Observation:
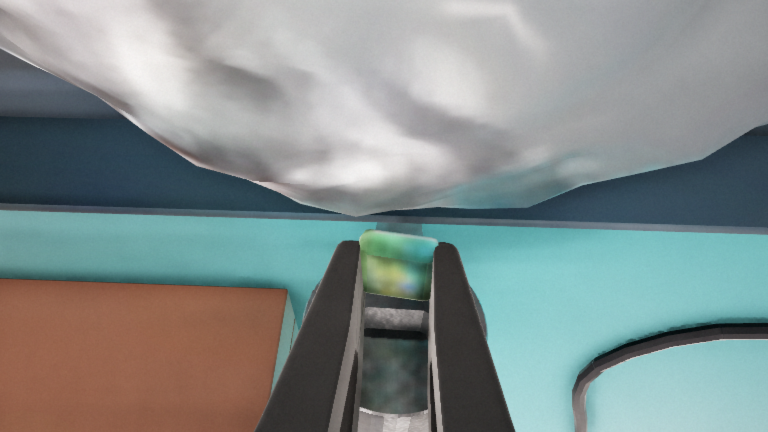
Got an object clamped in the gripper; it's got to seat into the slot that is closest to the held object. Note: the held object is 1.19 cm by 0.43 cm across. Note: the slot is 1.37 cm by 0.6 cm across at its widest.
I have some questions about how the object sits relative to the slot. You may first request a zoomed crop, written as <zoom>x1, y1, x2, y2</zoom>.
<zoom>310, 190, 480, 360</zoom>
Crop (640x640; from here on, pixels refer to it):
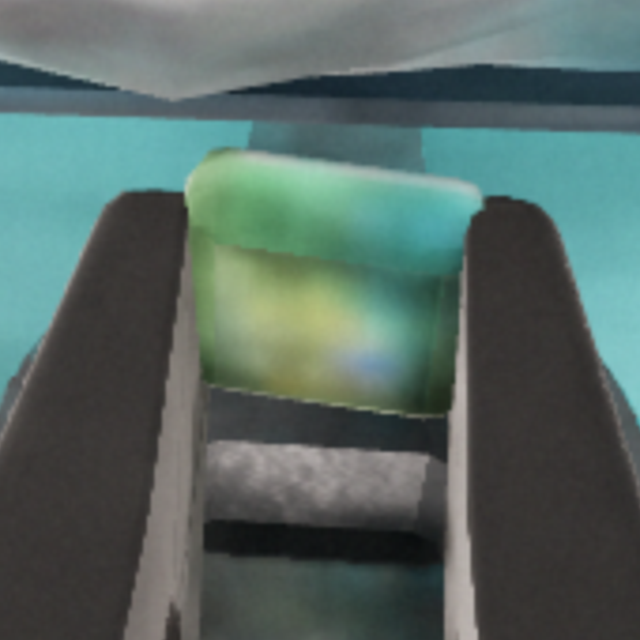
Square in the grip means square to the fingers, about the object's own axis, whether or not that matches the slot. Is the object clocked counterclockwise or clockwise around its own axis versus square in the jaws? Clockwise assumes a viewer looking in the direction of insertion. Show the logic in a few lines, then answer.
Across its leading end, its midline runs from (187, 354) to (463, 394)
Square in the fingers, that would run from (186, 366) to (464, 382)
So it's rolled about 6° clockwise
So: Clockwise
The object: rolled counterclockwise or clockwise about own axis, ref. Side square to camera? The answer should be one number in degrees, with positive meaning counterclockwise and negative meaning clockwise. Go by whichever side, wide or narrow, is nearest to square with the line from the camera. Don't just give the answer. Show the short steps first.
Across its leading end, its midline runs from (187, 354) to (463, 394)
Square to the camera, that would run from (186, 364) to (464, 384)
So it's rolled about 5° clockwise
So: -5
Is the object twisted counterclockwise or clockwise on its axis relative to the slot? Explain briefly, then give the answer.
Across its leading end, its midline runs from (187, 354) to (463, 394)
Matched to the slot, that would run from (186, 367) to (464, 382)
So it's rolled about 6° clockwise
So: Clockwise
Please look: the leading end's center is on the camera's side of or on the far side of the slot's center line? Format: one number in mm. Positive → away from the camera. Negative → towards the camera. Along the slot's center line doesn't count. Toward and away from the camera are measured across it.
-0.9
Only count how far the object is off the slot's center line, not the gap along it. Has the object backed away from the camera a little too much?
No
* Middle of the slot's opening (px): (320, 503)
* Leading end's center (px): (325, 374)
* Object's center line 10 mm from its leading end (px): (334, 245)
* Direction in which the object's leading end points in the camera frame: [-0.02, 0.60, 0.80]
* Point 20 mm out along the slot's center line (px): (348, 274)
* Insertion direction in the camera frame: [-0.04, 0.61, 0.79]
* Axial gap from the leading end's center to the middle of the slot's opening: 13.4 mm
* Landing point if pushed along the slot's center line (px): (308, 518)
